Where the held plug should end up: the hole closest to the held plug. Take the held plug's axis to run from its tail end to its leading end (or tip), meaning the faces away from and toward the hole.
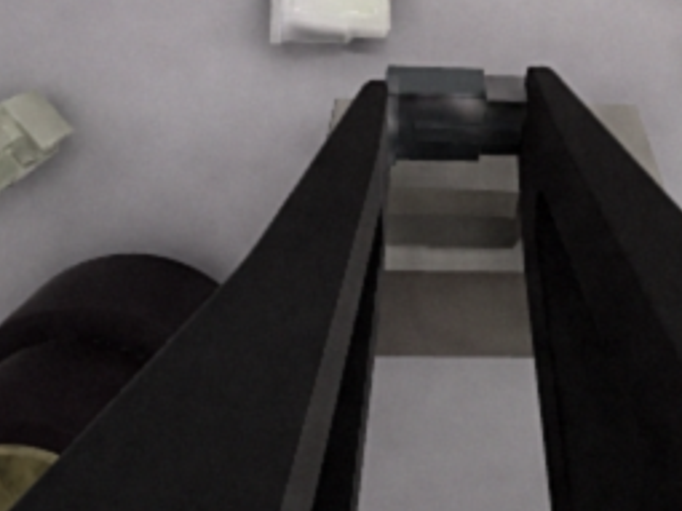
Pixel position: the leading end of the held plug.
(453, 149)
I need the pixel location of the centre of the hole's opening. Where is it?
(450, 216)
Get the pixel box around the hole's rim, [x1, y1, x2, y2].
[374, 187, 525, 248]
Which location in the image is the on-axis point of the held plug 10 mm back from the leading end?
(458, 93)
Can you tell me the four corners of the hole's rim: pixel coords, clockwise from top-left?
(381, 187), (519, 189), (525, 248), (374, 246)
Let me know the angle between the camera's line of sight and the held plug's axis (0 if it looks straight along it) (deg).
45 deg
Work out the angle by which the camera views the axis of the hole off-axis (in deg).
32 deg
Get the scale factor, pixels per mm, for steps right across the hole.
6.5
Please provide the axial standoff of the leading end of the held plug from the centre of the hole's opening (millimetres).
16 mm
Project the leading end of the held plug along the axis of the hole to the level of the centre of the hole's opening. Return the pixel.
(449, 214)
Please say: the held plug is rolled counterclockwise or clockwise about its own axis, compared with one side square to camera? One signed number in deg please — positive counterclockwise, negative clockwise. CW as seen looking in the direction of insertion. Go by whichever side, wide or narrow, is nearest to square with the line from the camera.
5
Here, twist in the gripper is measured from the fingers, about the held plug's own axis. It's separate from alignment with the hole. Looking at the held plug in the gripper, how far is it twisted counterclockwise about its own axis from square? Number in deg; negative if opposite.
0
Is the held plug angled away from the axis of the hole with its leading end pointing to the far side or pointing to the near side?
near side
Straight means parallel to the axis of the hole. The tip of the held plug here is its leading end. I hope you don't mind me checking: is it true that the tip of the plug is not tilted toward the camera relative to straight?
No
